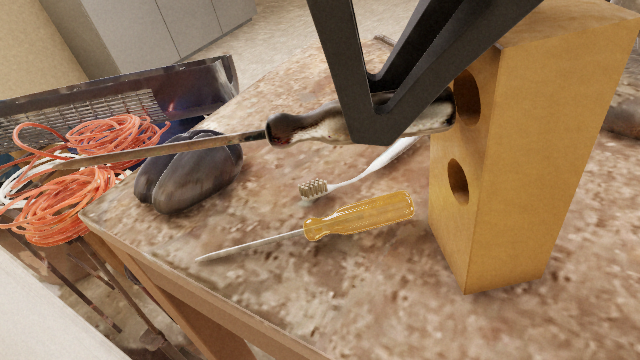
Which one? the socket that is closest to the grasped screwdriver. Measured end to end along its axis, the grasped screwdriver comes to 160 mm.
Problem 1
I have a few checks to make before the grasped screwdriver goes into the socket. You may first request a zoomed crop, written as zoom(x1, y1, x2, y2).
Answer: zoom(260, 0, 520, 260)
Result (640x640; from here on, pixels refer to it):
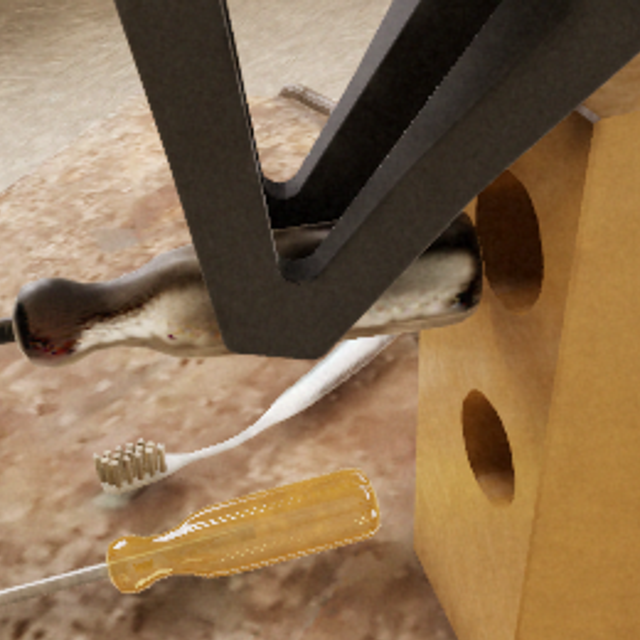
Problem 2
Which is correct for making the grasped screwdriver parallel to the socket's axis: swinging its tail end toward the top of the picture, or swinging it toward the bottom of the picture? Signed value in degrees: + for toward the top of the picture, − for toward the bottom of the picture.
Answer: -4
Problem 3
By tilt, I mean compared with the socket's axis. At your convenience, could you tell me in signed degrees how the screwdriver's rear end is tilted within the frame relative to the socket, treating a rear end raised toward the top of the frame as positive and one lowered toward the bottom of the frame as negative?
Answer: +4°
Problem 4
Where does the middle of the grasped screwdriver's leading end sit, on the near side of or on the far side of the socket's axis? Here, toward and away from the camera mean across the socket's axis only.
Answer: Far side
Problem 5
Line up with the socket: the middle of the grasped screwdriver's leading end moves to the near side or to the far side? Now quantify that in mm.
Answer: Near side, 5.8 mm
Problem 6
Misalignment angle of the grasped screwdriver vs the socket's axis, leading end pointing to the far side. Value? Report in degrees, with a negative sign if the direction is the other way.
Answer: -6
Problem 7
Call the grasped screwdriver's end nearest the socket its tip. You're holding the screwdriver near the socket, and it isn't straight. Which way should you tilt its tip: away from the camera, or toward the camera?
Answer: away
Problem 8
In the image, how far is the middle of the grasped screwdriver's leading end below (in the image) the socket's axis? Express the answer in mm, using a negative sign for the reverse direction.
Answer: 1.7
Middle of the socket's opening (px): (507, 242)
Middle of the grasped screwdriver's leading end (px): (477, 261)
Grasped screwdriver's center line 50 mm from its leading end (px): (142, 312)
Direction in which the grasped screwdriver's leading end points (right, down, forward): [0.99, -0.13, -0.11]
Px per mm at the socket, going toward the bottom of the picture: 7.2
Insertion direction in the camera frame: [0.97, -0.22, -0.01]
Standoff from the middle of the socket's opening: 2.3 mm
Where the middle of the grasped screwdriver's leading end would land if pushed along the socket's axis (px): (492, 258)
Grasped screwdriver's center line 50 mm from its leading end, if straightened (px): (145, 338)
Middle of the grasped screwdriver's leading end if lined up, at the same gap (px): (491, 246)
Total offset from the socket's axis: 6.0 mm
